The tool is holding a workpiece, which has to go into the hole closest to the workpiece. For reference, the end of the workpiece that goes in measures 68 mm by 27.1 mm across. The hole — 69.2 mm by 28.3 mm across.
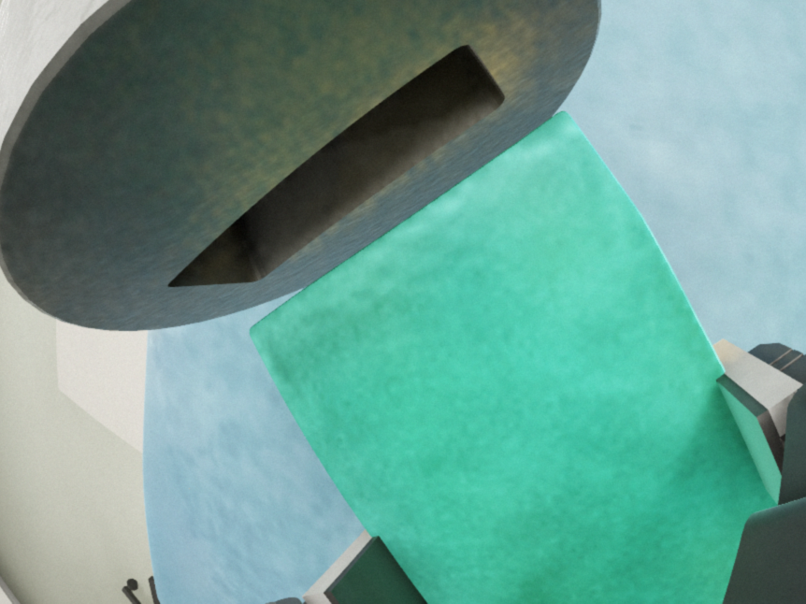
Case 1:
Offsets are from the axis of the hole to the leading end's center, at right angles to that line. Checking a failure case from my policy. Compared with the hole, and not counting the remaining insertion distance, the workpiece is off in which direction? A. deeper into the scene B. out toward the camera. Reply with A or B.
A

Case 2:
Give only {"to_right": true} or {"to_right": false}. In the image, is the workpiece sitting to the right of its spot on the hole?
{"to_right": true}

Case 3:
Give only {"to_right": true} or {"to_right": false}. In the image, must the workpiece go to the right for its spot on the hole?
{"to_right": false}

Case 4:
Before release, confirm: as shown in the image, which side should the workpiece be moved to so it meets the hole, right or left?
Left
